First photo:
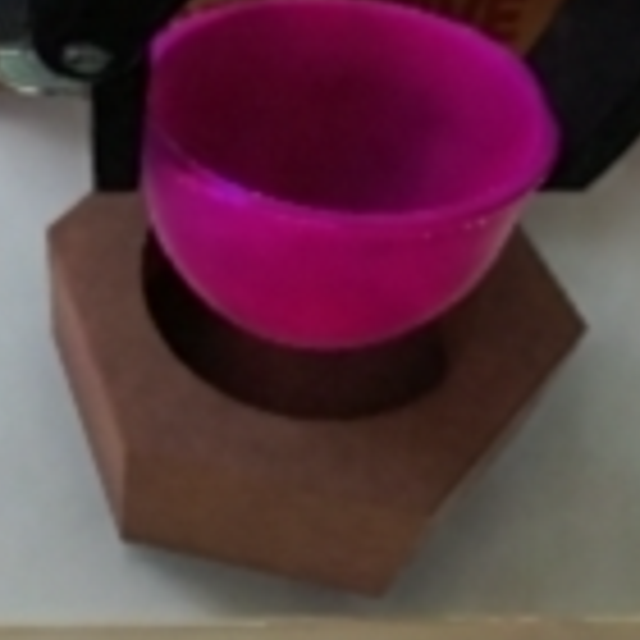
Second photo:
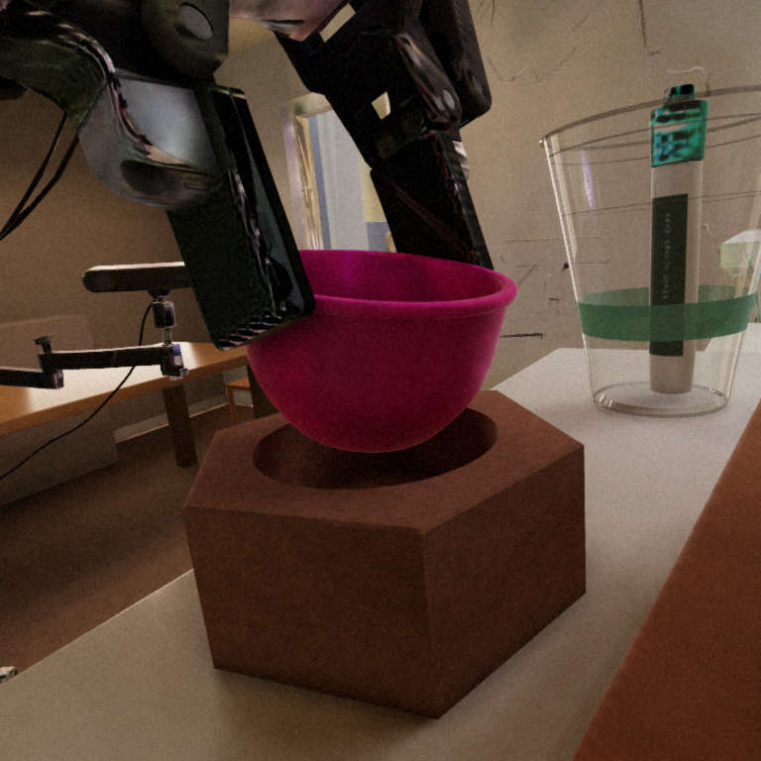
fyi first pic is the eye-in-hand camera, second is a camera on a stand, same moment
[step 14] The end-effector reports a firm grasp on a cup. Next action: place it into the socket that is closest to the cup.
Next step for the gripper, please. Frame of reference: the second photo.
Swing the cup's back end 9° to the left and 9° further from the camera, pivoting on its leading end. Shift the cup 1.7 mm to the right and 2.9 mm nearer to the camera. Then push it straight in.
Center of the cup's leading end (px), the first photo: (306, 276)
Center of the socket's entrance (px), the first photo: (307, 273)
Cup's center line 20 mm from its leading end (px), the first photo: (324, 177)
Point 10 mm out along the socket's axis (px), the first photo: (317, 236)
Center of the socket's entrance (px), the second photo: (374, 435)
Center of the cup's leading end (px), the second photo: (365, 418)
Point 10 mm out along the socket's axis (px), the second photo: (370, 394)
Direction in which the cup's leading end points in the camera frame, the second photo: [-0.07, 0.93, 0.37]
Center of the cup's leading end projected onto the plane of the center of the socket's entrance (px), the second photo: (367, 432)
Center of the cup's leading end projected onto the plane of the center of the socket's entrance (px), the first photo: (302, 289)
